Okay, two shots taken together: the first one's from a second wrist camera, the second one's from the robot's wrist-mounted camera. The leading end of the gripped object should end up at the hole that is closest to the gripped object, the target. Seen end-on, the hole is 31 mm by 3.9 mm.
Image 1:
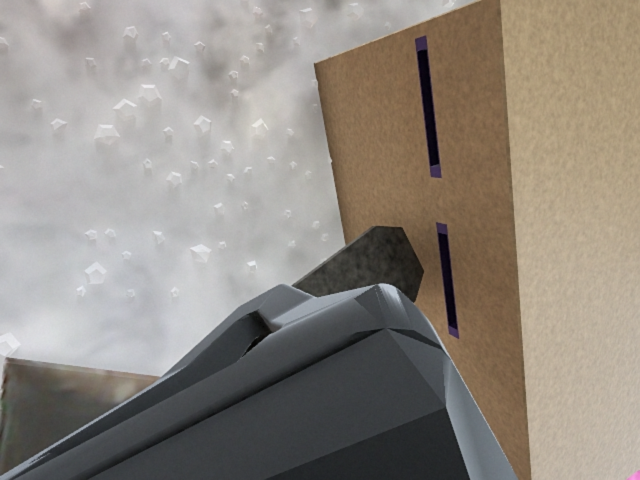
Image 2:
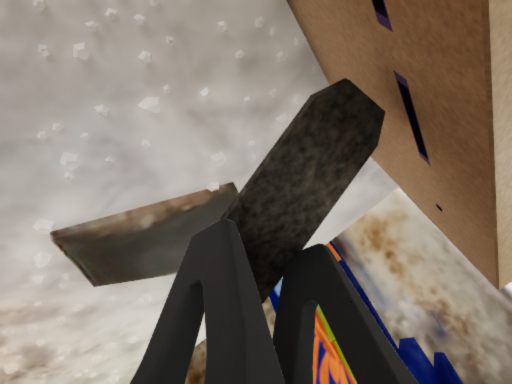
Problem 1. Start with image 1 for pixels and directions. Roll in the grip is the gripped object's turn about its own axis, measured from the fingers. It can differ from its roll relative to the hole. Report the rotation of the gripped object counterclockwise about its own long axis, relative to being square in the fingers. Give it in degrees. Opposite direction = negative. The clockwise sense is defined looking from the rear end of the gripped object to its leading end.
1
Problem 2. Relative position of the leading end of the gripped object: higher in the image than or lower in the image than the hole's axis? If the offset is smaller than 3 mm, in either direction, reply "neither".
Higher
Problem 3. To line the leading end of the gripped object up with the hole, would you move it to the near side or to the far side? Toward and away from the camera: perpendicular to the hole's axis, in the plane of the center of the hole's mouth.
Near side
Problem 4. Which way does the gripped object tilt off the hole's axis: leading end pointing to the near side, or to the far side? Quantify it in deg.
3 degrees to the far side
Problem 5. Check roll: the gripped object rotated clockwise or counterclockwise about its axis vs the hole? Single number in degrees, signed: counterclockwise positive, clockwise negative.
9
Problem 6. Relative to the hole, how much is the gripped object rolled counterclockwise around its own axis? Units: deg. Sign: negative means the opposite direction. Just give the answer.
9
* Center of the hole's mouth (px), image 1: (447, 282)
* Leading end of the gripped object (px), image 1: (411, 249)
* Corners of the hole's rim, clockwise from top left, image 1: (438, 232), (447, 234), (457, 329), (448, 325)
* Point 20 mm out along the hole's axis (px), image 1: (393, 304)
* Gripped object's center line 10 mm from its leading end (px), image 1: (390, 267)
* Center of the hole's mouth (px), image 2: (414, 124)
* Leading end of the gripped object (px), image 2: (366, 95)
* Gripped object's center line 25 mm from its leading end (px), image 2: (307, 175)
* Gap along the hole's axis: 0.6 cm
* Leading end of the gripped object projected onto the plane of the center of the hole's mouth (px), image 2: (385, 80)
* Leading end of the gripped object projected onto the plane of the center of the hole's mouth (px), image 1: (426, 244)
